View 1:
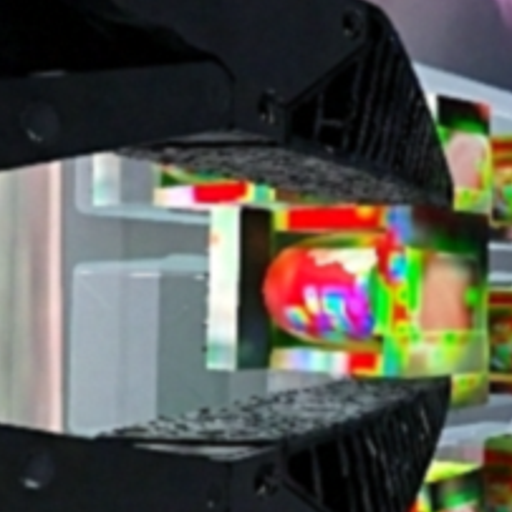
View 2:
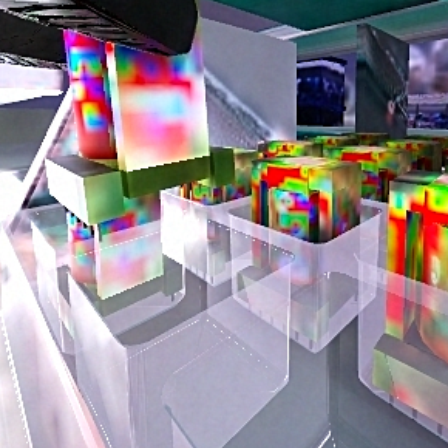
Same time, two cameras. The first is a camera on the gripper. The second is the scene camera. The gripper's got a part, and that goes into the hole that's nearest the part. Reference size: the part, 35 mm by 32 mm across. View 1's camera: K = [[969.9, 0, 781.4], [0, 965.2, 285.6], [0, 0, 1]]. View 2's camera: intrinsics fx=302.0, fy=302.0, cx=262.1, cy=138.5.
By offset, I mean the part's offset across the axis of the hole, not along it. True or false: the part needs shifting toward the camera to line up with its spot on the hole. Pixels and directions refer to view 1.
False
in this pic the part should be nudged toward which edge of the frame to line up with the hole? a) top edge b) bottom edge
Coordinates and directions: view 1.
b
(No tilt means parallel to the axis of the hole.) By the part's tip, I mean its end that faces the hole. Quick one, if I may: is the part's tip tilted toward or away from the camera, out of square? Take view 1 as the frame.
Away
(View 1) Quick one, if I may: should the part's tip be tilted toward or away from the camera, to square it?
Toward
